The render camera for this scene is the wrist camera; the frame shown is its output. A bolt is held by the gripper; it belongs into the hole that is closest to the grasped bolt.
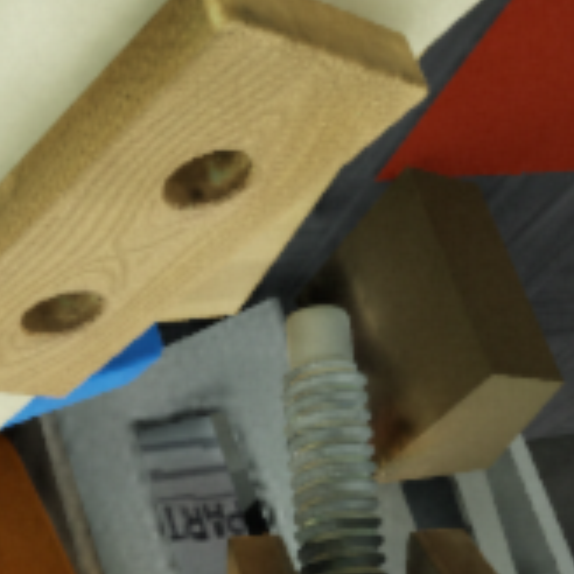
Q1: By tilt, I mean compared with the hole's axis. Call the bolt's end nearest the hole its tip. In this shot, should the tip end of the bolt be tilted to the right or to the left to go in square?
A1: It should be tilted to the left.
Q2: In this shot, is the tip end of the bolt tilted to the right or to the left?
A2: It's tilted to the right.
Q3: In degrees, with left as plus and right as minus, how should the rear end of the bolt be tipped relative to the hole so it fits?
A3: -13°
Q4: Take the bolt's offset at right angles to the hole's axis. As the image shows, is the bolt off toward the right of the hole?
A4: Yes
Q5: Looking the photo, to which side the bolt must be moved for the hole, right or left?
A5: Left
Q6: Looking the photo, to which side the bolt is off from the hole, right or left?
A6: Right
